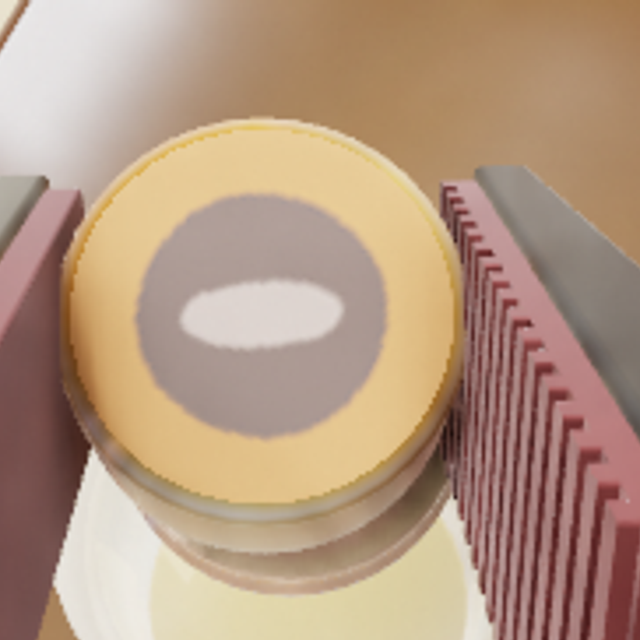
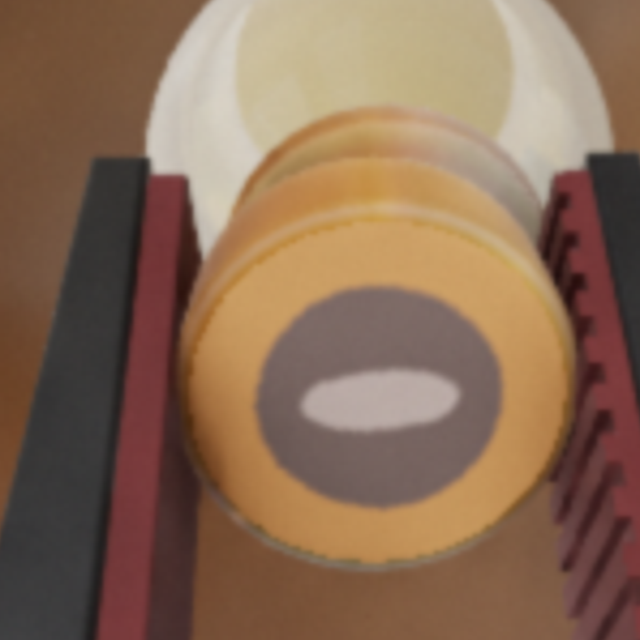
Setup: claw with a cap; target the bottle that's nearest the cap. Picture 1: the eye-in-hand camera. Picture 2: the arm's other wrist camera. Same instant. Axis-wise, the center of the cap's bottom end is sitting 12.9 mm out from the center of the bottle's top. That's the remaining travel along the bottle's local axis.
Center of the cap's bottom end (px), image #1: (264, 365)
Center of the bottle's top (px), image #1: (289, 406)
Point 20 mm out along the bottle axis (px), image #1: (283, 338)
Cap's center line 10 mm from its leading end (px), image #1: (262, 329)
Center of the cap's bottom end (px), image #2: (373, 332)
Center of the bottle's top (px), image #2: (390, 285)
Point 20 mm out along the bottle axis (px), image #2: (397, 363)
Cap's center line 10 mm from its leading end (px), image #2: (378, 380)
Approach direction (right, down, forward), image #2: [-0.06, -0.29, 0.96]
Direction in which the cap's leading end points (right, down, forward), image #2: [-0.09, -0.30, 0.95]
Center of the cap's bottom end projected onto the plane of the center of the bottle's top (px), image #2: (372, 285)
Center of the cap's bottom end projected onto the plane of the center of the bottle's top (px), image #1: (269, 406)
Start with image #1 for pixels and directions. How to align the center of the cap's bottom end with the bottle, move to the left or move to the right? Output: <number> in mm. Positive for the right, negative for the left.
1.9
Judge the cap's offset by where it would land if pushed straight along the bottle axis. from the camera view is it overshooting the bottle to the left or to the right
to the left
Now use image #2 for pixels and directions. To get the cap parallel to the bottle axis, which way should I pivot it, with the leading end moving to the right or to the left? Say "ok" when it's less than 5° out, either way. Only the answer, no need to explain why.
ok
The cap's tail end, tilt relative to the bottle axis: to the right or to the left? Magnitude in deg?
1.6° right
